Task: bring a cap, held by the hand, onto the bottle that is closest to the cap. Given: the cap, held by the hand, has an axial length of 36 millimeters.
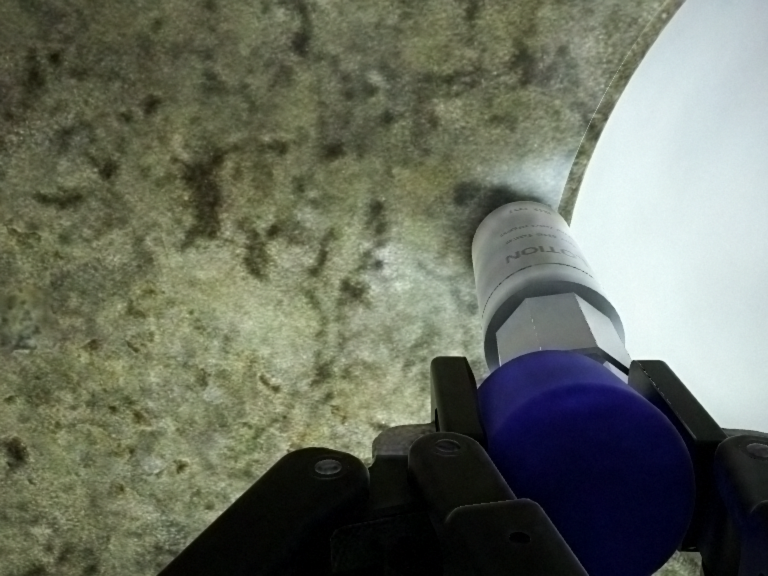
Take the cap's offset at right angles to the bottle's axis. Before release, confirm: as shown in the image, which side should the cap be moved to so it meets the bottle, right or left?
Right
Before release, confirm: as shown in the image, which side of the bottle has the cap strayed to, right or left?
Left
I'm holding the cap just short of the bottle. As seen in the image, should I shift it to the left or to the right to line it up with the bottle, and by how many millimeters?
To the right, 6.4 mm
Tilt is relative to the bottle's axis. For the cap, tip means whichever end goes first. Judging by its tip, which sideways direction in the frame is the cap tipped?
Left
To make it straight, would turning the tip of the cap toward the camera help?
Yes
